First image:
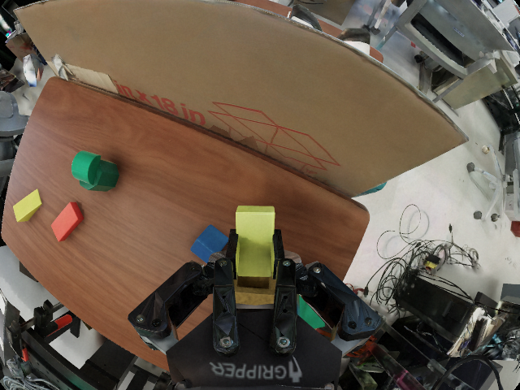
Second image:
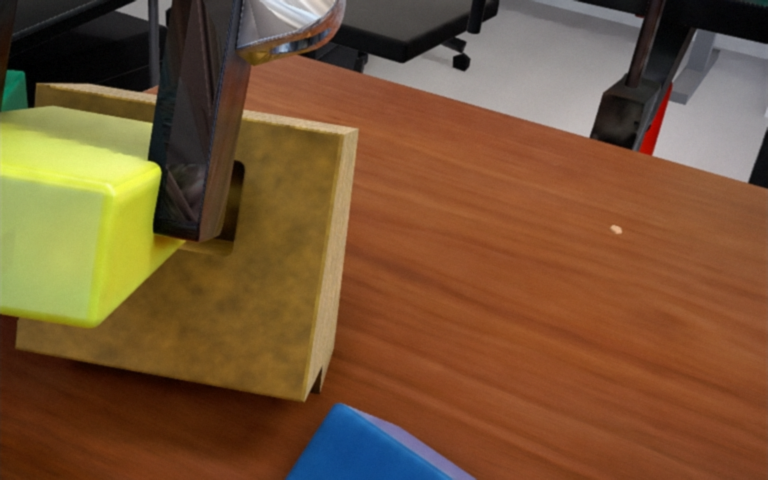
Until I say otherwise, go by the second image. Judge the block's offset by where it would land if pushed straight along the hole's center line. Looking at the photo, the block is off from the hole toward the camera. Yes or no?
Yes
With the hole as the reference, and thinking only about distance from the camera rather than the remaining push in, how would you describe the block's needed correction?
Further from the camera
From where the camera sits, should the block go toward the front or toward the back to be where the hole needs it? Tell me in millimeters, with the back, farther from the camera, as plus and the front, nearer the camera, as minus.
+4.7 mm
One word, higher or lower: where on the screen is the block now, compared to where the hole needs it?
higher
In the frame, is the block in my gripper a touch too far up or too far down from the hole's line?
up
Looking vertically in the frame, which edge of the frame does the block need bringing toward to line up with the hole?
The bottom edge
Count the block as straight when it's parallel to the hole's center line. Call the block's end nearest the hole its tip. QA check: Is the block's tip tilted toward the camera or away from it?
The tip is tilted 5° away from the camera.
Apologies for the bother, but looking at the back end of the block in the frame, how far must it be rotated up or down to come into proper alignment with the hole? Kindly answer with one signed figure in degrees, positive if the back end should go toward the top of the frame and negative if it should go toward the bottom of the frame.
+3°
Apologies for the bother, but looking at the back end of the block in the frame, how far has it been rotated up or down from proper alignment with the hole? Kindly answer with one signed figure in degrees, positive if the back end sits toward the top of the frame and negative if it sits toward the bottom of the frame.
-3°
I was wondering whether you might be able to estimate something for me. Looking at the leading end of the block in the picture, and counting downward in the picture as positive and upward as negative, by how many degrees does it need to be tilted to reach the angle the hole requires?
+3°
